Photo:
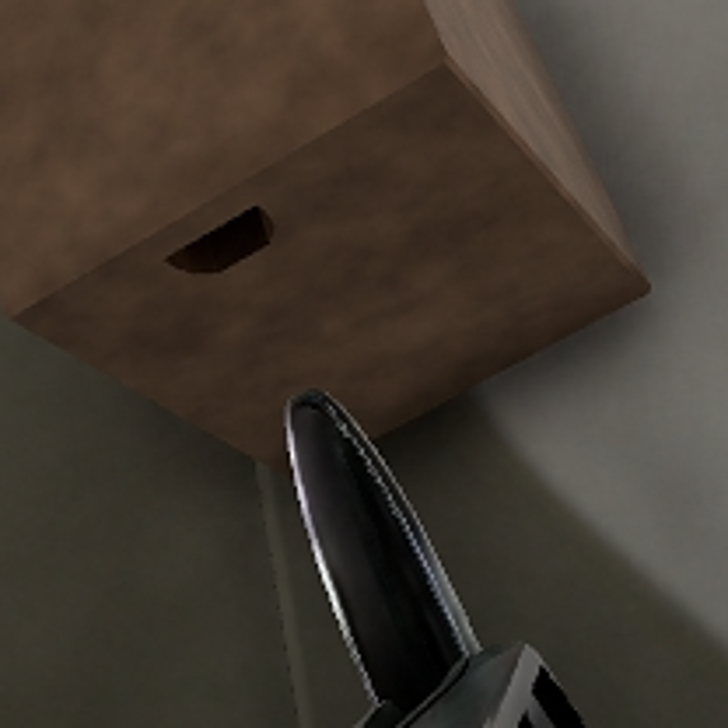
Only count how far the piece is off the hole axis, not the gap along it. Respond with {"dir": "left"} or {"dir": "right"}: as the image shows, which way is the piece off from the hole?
{"dir": "right"}
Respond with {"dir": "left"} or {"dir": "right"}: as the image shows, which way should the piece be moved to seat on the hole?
{"dir": "left"}
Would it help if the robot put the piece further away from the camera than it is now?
Yes
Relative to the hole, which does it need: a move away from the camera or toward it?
away
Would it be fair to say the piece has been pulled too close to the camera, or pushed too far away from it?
pulled
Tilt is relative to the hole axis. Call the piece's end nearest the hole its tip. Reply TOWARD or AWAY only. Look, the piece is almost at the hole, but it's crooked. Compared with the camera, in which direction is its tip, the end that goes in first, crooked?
TOWARD
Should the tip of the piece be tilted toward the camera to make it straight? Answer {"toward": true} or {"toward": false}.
{"toward": false}
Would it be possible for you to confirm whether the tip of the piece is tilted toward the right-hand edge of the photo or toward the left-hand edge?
It is tilted toward the left-hand edge.
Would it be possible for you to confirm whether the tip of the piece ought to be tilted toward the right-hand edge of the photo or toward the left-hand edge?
It ought to be tilted toward the right-hand edge.
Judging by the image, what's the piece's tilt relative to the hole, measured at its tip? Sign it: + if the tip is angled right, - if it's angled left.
-5°
